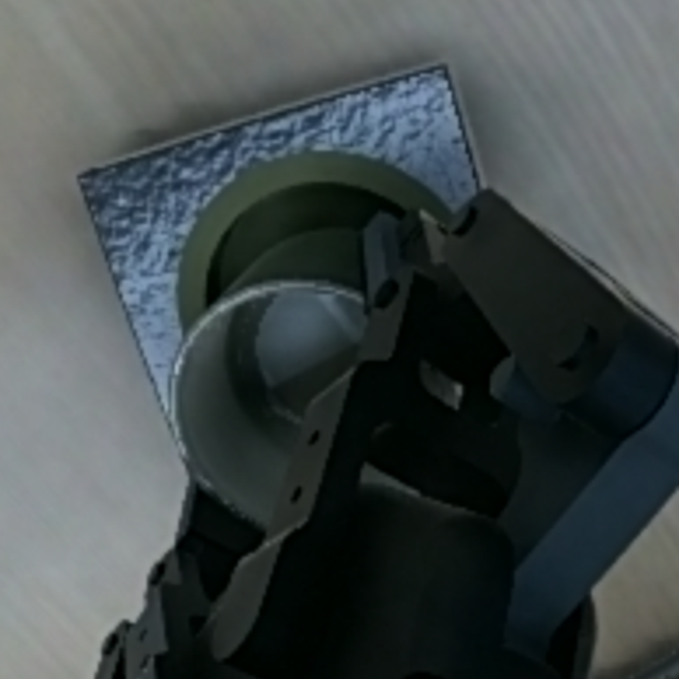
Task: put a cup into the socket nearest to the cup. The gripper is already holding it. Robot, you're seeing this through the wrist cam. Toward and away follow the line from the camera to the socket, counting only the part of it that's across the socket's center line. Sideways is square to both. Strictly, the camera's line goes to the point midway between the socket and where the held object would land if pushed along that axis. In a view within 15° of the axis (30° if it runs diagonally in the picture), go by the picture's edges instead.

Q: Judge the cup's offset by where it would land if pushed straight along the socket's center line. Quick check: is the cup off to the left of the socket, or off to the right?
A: It's off to the right.

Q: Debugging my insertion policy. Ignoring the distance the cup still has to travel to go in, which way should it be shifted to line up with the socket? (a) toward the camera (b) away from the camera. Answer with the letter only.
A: a

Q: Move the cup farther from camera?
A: No

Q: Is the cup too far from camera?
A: Yes
